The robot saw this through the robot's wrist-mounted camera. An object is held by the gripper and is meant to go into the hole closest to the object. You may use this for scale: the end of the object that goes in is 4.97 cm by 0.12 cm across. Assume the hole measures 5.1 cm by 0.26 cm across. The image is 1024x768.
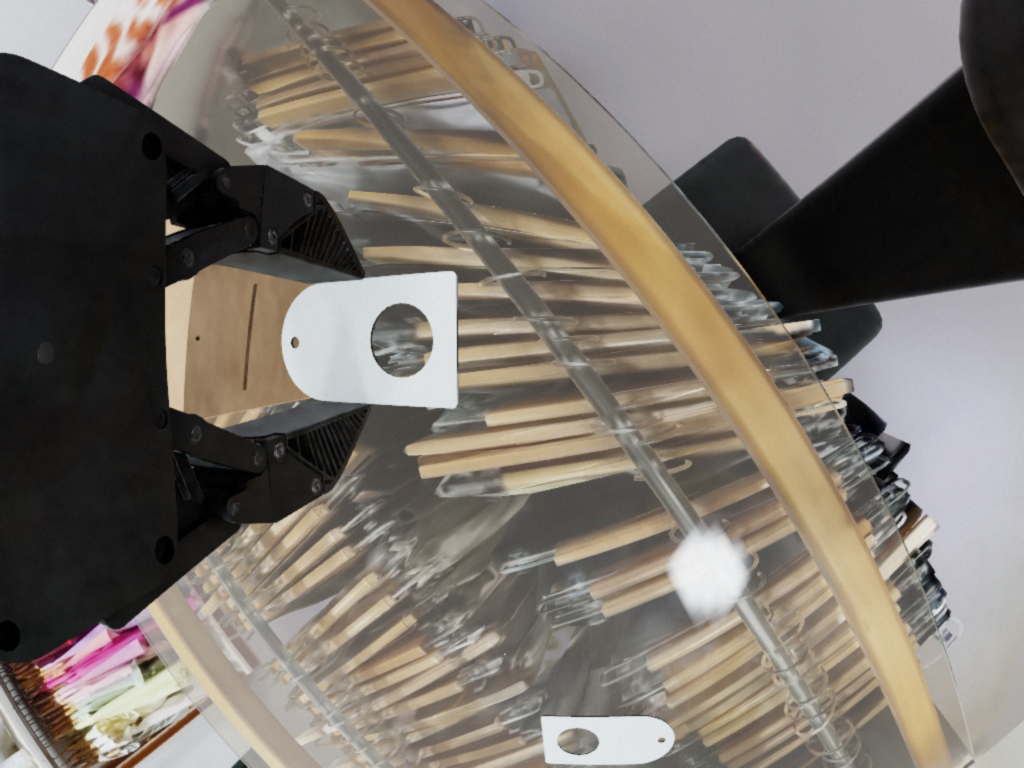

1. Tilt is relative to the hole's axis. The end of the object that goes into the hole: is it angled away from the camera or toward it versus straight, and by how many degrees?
Away from the camera, 8°
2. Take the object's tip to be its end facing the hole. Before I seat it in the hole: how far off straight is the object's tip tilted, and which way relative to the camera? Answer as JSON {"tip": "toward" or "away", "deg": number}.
{"tip": "away", "deg": 8}
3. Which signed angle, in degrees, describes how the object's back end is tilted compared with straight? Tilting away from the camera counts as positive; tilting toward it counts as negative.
-8°
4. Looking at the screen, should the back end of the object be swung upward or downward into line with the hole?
downward
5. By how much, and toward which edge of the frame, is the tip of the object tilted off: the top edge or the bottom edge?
8° toward the bottom edge
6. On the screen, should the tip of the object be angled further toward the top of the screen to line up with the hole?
Yes
